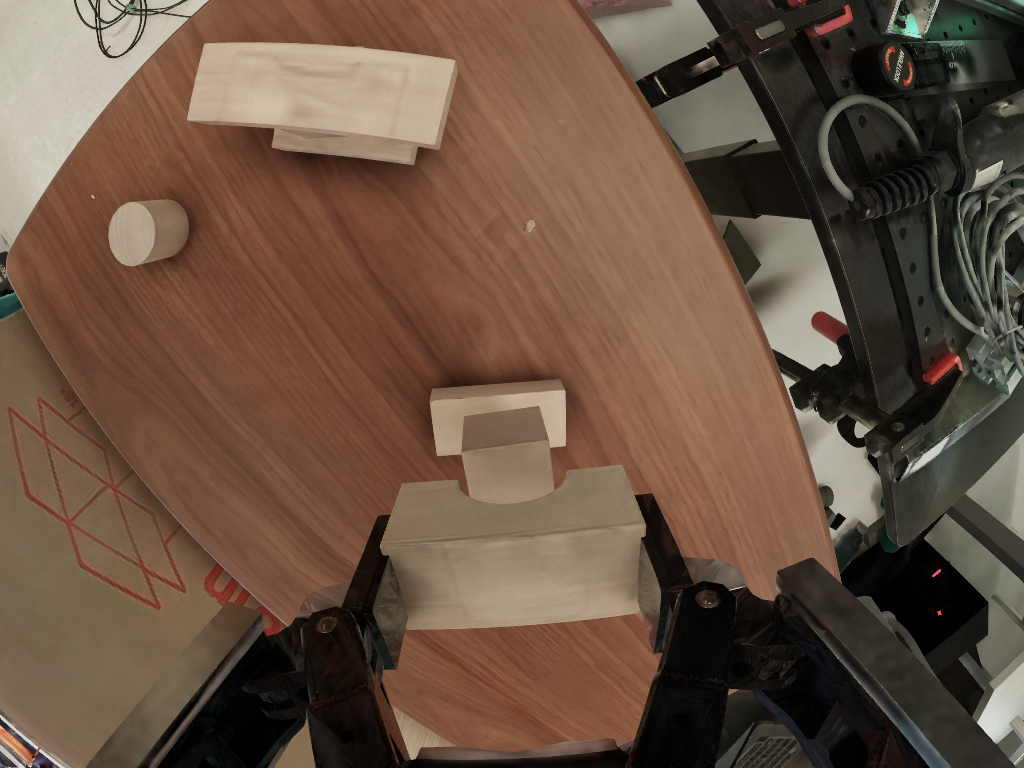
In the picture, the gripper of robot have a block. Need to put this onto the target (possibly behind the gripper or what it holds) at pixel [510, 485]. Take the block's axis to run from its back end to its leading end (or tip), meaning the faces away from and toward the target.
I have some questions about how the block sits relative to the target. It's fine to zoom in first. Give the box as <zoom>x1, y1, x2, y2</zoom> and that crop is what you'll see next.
<zoom>310, 290, 680, 660</zoom>
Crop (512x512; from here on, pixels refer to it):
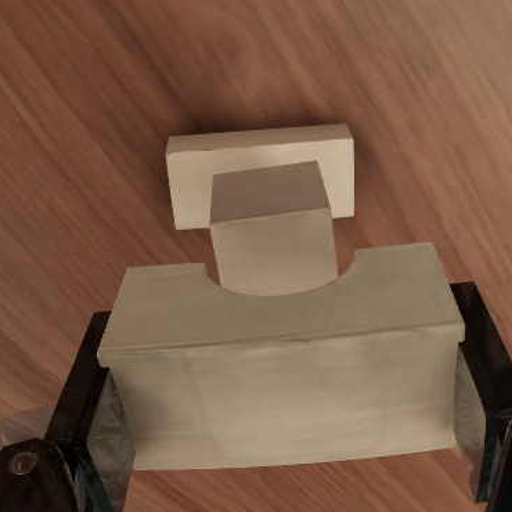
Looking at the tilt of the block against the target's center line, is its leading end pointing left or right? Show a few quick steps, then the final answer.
Leading end at (285, 315)
20 mm back along its center line: (286, 377)
If it were straight, that would be at (292, 378)
The difference has a component of 6.1 px left
At about 5.51 px/mm, that's 6.1 / 5.51 = 1.1 mm
Its back end leans asin(1.1 / 20) = 3° that way, so its leading end points right
=> right
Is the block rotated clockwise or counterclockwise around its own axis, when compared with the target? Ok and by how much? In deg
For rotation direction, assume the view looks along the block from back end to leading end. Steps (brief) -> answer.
Across its leading end, its midline runs from (140, 324) to (431, 300)
Matched to the target, that would run from (141, 328) to (431, 297)
So it's rolled about 2° clockwise
=> clockwise, 2°
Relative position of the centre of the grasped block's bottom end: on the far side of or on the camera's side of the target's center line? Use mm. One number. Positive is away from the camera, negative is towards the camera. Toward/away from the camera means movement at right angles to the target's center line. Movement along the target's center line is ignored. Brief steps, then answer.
Leading end at (285, 315), target at (277, 270)
Gap along the axis ≈ 26.1 mm
Pushed straight on, it lands at (277, 251)
Its miss has a component of 18.1 px towards the camera
Scale that way ≈ 3.52 px/mm
Offset = 18.1 / 3.52 = 5.1 mm
=> -5.1
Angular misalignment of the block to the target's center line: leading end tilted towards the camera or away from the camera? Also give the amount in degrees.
away, 1°
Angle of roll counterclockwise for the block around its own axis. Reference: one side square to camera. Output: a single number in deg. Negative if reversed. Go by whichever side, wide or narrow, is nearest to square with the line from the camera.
4
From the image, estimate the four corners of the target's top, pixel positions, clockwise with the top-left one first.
(207, 224), (332, 206), (343, 311), (227, 327)
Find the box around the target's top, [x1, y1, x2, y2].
[207, 206, 343, 327]
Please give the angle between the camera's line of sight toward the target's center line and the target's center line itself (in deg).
32°
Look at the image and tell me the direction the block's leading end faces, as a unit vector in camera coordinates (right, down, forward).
[0.00, -0.33, 0.94]
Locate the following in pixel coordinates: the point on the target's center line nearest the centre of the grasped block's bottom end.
(285, 335)
